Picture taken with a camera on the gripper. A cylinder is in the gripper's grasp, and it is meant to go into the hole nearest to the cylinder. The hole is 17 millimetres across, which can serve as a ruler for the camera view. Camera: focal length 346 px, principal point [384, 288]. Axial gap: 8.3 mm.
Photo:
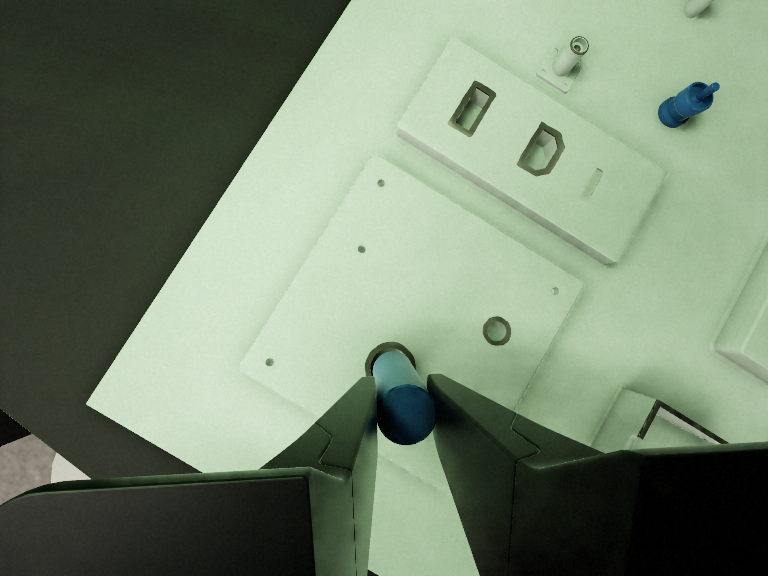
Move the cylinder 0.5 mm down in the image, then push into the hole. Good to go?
No. Swing the cylinder's back end 2.0° up in the image, pivoting on its leading end. Then make that move, and guide it straight in.

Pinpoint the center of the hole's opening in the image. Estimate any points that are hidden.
[390, 368]

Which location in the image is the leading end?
[392, 370]

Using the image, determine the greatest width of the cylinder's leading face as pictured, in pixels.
40 px

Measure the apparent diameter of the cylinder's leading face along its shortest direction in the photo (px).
39 px

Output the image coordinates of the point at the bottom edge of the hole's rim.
[390, 388]

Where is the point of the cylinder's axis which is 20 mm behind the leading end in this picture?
[397, 384]

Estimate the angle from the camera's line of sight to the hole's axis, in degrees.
11.4°

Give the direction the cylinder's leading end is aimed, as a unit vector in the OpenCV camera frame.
[-0.05, 0.01, 1.00]

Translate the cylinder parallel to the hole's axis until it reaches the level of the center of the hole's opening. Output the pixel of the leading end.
[391, 367]
